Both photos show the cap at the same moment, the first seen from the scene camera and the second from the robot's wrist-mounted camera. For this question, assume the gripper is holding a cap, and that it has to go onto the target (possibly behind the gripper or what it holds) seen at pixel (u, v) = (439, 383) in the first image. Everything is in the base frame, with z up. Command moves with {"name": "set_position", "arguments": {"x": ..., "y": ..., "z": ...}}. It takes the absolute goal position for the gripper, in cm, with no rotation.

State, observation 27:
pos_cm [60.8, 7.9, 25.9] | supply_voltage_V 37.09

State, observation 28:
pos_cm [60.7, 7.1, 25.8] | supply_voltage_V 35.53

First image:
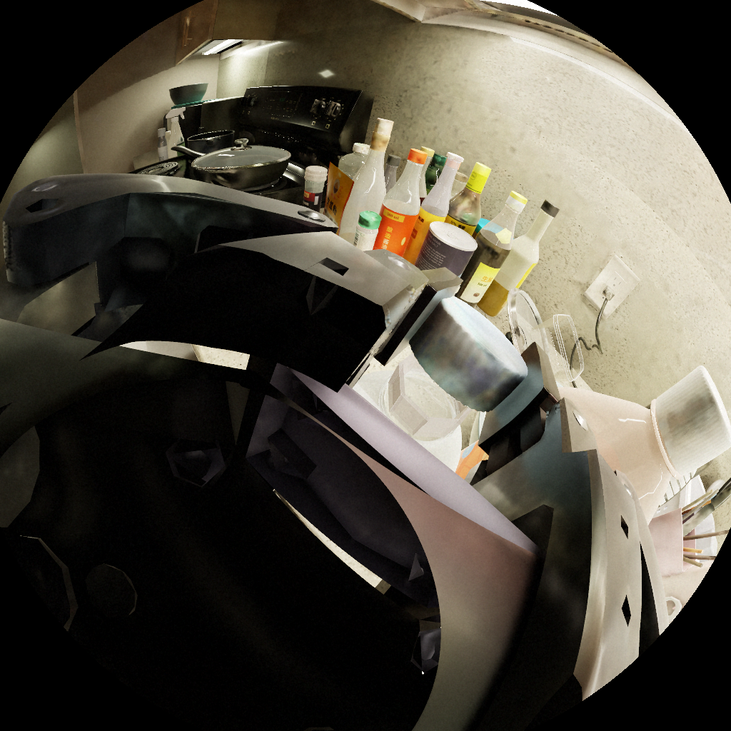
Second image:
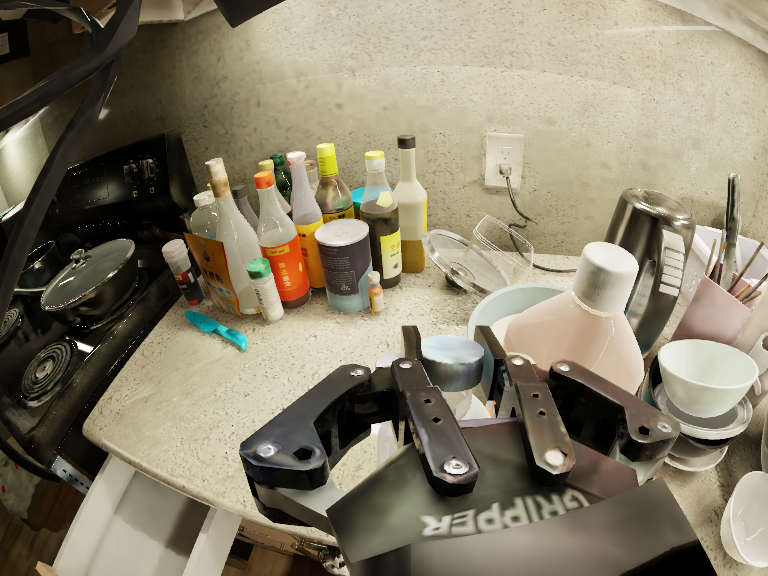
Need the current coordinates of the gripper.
[60.7, 7.1, 25.8]
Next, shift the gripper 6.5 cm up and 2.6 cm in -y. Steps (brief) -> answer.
Now at [60.7, 7.1, 25.8]
Move by [0.0, -2.6, 6.5]
x: 60.7 + 0.0 = 60.7
y: 7.1 - 2.6 = 4.5
z: 25.8 + 6.5 = 32.3
So: {"name": "set_position", "arguments": {"x": 60.7, "y": 4.5, "z": 32.3}}
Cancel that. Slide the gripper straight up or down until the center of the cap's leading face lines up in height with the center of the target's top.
{"name": "set_position", "arguments": {"x": 60.7, "y": 7.1, "z": 25.1}}
